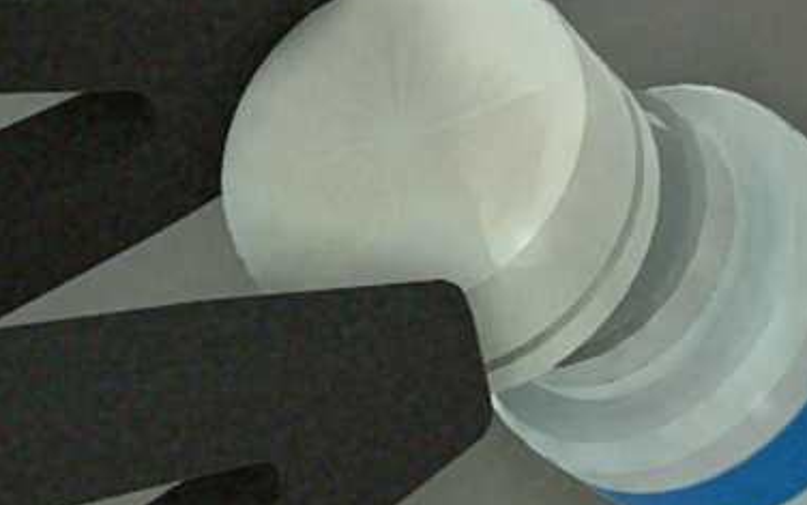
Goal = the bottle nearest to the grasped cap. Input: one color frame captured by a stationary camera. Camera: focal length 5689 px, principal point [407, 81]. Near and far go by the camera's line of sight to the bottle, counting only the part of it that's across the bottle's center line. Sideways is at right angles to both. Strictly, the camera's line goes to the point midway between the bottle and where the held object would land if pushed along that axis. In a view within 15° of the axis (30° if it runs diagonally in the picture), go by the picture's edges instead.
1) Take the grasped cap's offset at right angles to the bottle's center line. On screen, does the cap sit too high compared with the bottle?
No
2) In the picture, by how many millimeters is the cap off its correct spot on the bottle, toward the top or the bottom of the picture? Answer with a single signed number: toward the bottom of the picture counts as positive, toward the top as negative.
+3.8 mm
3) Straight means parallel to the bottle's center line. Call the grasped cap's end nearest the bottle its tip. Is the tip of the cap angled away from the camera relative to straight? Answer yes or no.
yes
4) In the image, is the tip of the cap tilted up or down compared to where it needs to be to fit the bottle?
down
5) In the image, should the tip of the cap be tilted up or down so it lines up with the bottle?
up
